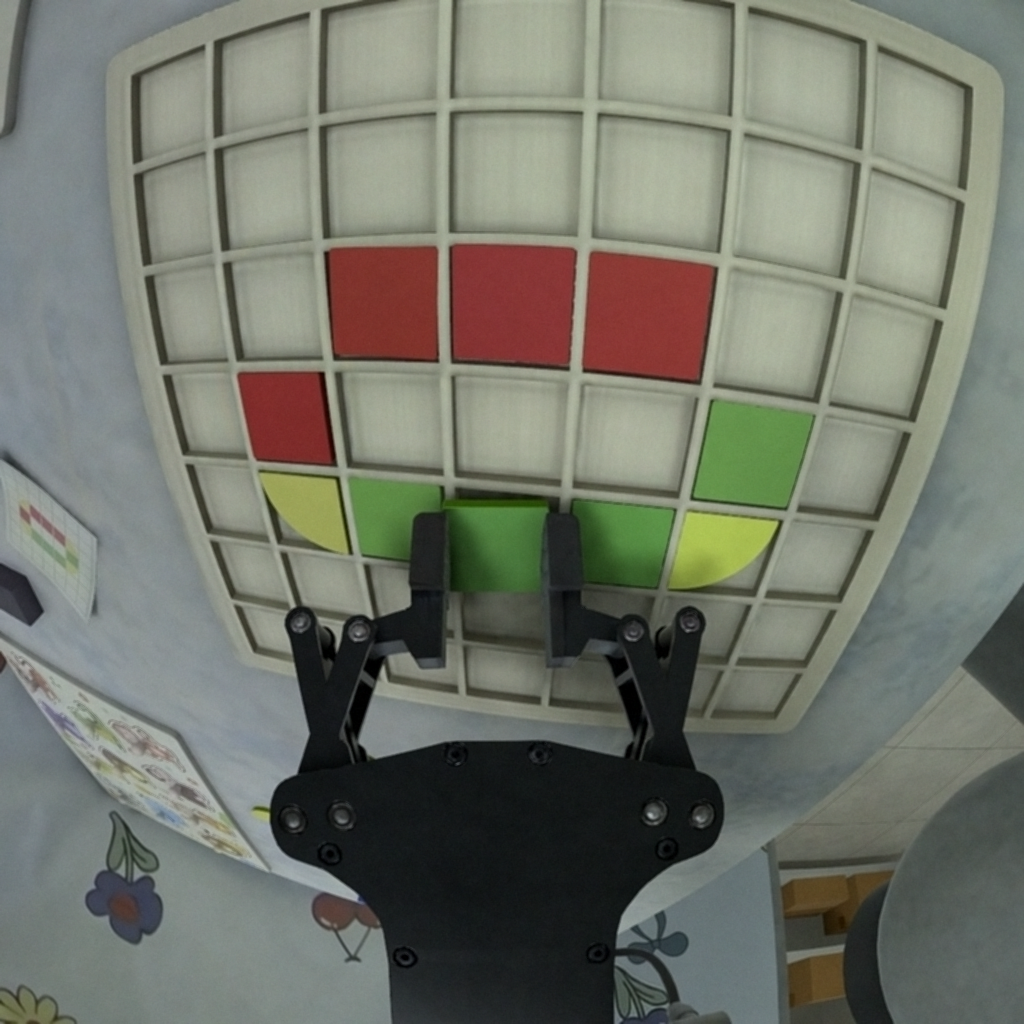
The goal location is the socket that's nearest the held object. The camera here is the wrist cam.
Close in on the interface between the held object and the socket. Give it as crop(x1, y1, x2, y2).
crop(400, 430, 610, 640)
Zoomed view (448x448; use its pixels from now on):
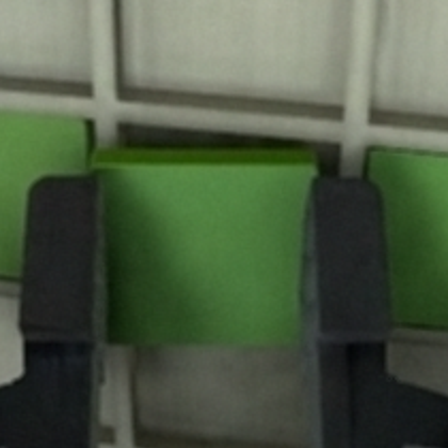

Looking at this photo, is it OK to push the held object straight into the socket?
No. Tilt the held object's rear end 9 deg to the left and 5 deg away from the viewer, pivoting on its leading end. Move the held object 2.2 mm to the right. Then guide it straight in.

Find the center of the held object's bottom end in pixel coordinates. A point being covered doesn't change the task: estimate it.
(202, 243)

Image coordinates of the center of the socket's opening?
(226, 225)

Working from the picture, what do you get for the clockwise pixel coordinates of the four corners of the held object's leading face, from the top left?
(91, 148), (316, 149), (303, 327), (100, 327)

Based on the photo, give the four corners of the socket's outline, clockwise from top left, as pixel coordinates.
(116, 121), (343, 142), (327, 319), (124, 296)

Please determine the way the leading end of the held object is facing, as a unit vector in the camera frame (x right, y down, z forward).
[-0.04, -0.51, 0.86]

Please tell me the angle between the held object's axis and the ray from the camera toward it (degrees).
34 deg

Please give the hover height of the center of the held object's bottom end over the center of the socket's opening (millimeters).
4.3 mm

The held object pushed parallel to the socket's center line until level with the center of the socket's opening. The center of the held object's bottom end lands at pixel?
(208, 222)

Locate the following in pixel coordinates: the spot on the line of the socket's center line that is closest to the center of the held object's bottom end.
(220, 245)

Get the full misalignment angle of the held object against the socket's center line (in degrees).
11 deg
